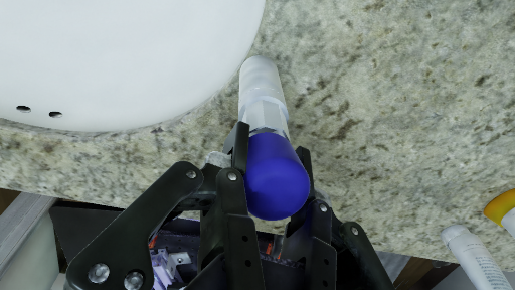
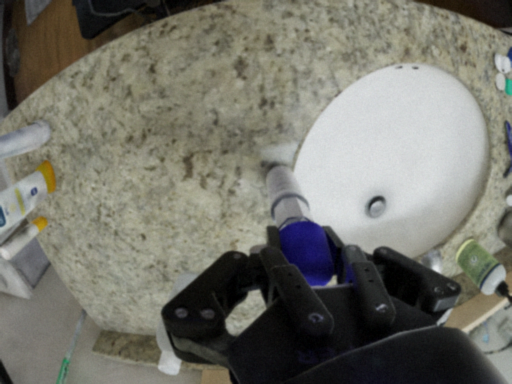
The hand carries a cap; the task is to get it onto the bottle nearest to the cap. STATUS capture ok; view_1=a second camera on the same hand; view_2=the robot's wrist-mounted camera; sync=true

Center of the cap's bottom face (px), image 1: [264, 160]
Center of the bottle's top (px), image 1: [266, 145]
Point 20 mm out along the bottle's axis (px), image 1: [268, 166]
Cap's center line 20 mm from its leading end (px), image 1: [271, 178]
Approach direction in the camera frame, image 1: [-0.03, -0.58, 0.81]
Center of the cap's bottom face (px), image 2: [300, 239]
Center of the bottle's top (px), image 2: [296, 232]
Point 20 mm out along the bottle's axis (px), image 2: [301, 248]
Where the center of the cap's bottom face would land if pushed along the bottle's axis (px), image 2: [297, 230]
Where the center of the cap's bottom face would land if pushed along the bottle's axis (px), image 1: [263, 148]
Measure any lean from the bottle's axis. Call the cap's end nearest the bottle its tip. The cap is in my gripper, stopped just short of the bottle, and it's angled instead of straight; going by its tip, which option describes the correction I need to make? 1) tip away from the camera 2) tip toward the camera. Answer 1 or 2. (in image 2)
1
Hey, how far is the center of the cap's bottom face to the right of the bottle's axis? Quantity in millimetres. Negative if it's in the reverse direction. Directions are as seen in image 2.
1.2
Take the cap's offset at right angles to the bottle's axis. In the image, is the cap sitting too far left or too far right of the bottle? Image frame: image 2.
Right
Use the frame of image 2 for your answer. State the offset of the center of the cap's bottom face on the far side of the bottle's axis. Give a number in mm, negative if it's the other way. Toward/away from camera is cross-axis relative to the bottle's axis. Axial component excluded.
-2.0
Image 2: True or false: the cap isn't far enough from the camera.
True
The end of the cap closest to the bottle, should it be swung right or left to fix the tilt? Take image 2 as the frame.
It should be swung left.
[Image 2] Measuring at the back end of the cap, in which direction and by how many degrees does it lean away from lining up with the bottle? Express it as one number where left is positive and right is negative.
+6°
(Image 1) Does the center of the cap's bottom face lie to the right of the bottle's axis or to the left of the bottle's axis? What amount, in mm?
Left, 1.6 mm
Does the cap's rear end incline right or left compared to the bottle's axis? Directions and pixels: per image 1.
Right
